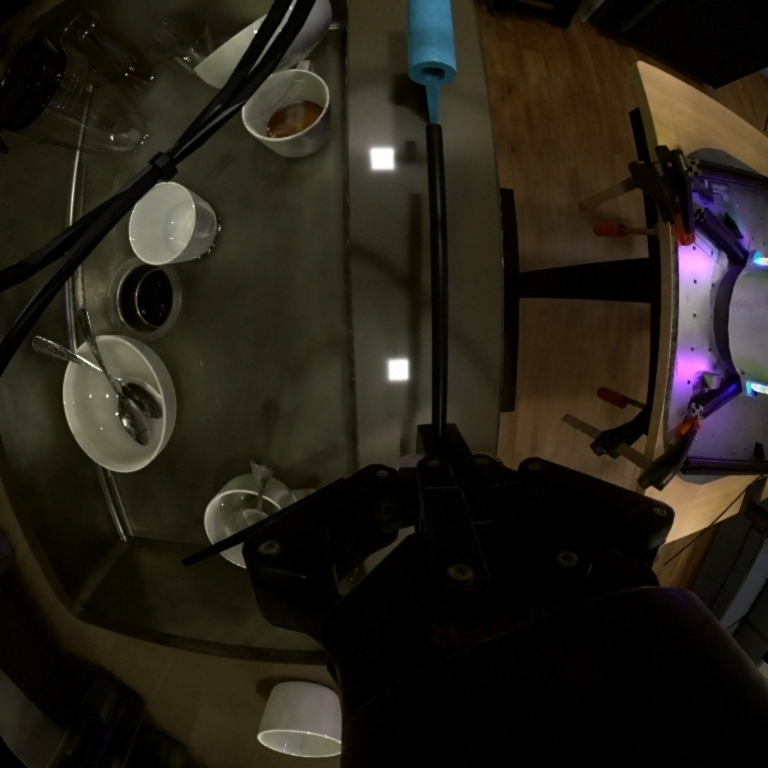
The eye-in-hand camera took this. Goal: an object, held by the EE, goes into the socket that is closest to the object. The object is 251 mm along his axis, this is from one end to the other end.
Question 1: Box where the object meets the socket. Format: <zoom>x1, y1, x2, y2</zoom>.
<zoom>380, 30, 530, 180</zoom>
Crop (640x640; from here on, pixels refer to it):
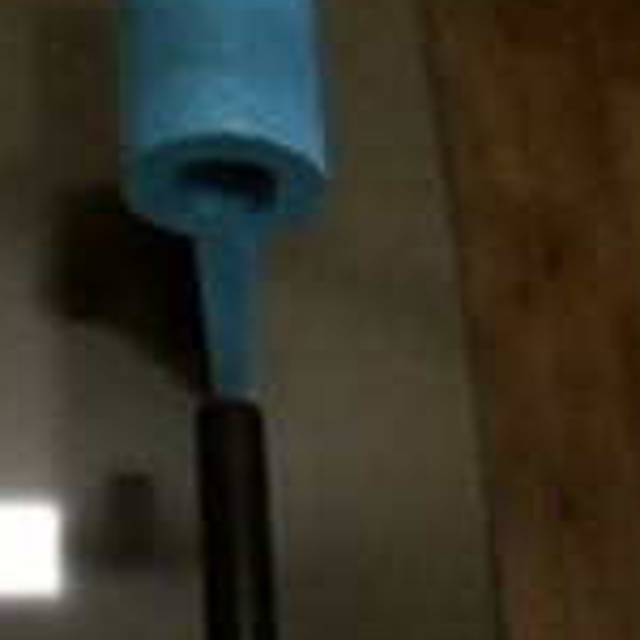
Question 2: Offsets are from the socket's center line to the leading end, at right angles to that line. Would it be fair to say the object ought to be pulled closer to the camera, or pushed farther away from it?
pulled
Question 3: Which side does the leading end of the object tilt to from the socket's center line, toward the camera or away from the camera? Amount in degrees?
away, 6°
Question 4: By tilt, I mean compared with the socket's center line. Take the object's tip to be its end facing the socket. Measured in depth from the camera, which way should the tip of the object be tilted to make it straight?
Toward the camera
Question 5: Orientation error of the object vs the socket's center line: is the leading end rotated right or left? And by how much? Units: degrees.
left, 2°
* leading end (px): [228, 411]
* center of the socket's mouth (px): [223, 188]
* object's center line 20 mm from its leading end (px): [237, 556]
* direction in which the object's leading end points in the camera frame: [-0.01, -0.99, -0.12]
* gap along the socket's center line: 26.2 mm
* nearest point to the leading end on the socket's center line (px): [229, 372]
